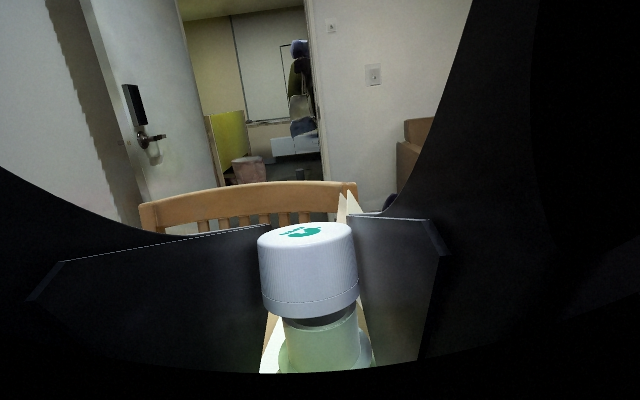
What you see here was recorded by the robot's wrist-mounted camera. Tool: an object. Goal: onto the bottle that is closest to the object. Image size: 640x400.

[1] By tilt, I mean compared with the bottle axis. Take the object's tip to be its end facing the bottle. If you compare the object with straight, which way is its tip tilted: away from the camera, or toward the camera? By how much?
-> Toward the camera, 11 degrees
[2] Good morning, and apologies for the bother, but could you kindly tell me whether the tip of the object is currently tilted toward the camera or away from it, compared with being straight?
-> Toward
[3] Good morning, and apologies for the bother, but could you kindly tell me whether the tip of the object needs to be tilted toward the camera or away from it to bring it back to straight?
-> Away
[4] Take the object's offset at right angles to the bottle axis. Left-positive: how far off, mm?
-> 1.5 mm
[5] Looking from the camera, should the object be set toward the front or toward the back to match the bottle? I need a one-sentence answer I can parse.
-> It should be set toward the back.
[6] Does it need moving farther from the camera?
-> Yes.
